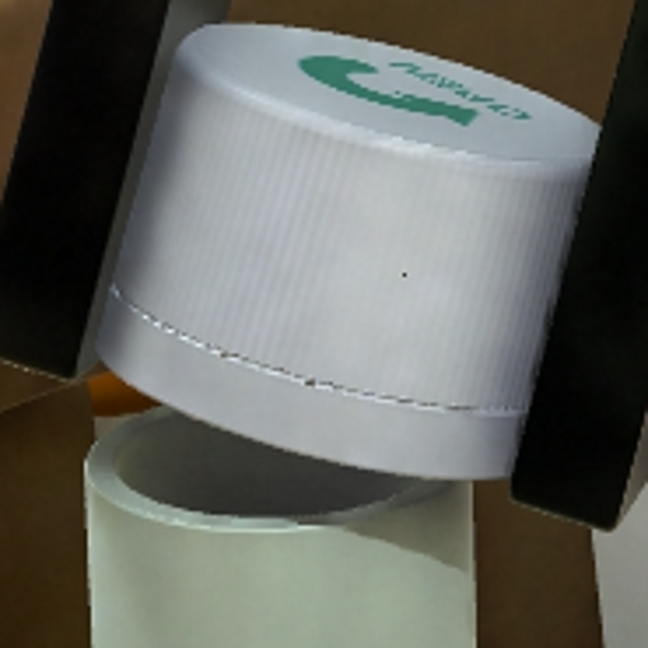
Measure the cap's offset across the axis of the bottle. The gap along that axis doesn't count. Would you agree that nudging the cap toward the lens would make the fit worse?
Yes
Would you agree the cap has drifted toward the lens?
Yes
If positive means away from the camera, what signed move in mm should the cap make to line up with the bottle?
+3.0 mm
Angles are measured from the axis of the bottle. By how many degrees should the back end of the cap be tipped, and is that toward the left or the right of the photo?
15.8°, toward the left.
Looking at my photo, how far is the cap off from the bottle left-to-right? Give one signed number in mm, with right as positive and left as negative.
+2.9 mm
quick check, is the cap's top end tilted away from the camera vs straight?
yes
